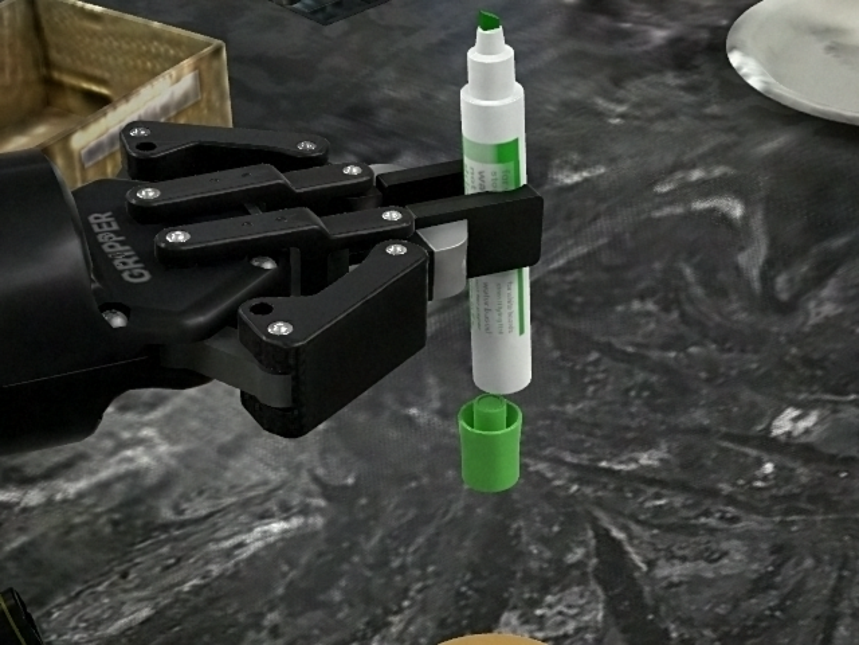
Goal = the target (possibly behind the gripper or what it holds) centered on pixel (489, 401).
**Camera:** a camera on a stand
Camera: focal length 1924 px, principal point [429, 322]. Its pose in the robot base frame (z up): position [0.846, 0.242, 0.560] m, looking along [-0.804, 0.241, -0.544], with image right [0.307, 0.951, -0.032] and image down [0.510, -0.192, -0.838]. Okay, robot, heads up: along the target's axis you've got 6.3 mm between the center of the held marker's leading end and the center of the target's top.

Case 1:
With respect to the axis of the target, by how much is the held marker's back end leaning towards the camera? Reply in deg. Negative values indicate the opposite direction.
0

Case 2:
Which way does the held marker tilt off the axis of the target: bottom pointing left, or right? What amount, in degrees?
1 degree right

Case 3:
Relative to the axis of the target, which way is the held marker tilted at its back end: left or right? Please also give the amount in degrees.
1 degree left

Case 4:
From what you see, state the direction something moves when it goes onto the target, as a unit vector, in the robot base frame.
[0.00, 0.00, -1.00]

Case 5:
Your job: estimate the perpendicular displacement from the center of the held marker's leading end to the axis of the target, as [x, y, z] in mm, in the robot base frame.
[1.1, -4.3, 0.0]

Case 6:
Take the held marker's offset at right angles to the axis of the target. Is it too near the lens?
No

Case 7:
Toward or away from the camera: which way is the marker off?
Away from the camera

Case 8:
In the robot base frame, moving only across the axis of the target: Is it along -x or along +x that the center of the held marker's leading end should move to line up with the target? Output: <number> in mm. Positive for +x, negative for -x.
1.1

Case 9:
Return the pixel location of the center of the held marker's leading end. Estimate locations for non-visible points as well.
[502, 379]

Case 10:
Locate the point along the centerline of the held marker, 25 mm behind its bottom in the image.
[499, 306]

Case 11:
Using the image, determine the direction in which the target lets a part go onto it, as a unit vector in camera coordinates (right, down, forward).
[0.03, 0.84, 0.54]

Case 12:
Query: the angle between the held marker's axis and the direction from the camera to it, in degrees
56

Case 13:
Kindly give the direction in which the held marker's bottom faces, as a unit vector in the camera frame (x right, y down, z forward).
[0.05, 0.84, 0.54]

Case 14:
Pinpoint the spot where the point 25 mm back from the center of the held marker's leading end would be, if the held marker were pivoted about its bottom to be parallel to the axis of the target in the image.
[501, 306]

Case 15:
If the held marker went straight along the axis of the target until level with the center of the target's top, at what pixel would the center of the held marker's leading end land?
[502, 396]
